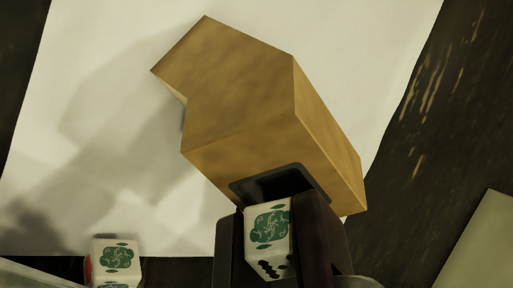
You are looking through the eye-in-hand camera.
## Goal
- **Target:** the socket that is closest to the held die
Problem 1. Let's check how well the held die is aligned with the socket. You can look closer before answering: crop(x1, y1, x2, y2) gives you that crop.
crop(210, 108, 390, 288)
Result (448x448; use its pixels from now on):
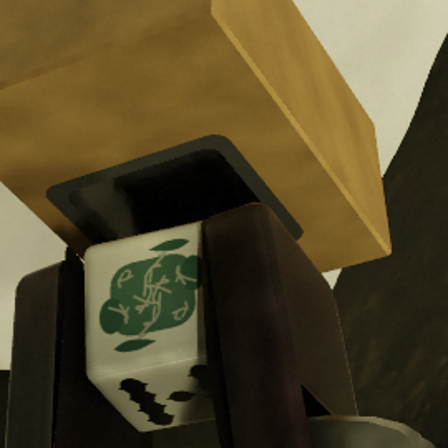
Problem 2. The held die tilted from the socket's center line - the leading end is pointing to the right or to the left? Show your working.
Leading end at (172,262)
10 mm back along its center line: (178,343)
If it were straight, that would be at (173,341)
The difference has a component of 5.0 px to the right
At about 9.32 px/mm, that's 5.0 / 9.32 = 0.5 mm
Its rear end leans asin(0.5 / 10) = 3° that way, so its leading end points to the left
Answer: left
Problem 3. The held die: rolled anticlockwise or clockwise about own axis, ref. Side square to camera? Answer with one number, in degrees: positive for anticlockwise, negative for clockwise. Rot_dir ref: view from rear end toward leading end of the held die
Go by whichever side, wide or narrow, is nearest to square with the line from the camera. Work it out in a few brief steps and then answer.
Across its leading end, its midline runs from (106,276) to (241,247)
Square to the camera, that would run from (101,267) to (244,257)
So it's rolled about 16° anticlockwise
Answer: 16
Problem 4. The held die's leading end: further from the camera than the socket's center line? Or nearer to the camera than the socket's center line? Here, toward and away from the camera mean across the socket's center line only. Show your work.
Leading end at (172,262), socket at (176,214)
Gap along the axis ≈ 8.0 mm
Pushed straight in, it lands at (172,203)
Its miss has a component of 10.4 px nearer to the camera
Scale that way ≈ 4.92 px/mm
Offset = 10.4 / 4.92 = 2.1 mm
Answer: nearer
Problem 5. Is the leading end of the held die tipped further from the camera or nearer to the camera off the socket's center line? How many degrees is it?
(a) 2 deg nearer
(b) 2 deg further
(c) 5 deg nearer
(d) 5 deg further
a
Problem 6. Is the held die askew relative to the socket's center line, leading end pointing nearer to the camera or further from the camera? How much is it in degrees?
2 deg nearer
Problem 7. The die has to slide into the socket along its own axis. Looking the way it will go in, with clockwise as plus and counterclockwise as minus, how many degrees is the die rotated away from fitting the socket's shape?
+9°
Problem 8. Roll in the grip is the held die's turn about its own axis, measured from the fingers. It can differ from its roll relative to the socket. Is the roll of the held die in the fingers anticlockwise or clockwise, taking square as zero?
clockwise
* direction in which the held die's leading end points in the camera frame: [-0.04, -0.79, 0.61]
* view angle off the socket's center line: 55 deg
